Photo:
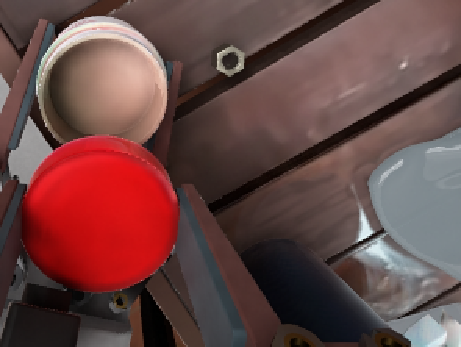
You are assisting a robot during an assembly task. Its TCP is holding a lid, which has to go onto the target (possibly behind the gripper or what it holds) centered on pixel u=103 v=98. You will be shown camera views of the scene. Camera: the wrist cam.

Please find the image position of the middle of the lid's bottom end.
[100, 203]
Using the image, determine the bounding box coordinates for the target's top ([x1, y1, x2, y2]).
[38, 33, 167, 157]
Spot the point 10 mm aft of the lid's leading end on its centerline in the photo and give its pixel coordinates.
[100, 220]
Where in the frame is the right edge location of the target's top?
[168, 93]
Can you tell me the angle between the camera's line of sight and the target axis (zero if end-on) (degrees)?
17
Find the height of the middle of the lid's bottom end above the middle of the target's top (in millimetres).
12.3
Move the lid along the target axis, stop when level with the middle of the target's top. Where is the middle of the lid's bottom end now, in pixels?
[99, 186]
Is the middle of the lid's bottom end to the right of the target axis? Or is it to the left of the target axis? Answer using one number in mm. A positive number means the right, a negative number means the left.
-3.8
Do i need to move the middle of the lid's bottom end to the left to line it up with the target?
No
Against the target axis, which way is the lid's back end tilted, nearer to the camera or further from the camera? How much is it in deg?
1 degree further
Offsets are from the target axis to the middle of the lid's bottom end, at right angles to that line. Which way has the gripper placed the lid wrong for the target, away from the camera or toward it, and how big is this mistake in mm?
Away from the camera, 38.0 mm.
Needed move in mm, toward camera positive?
38.0 mm
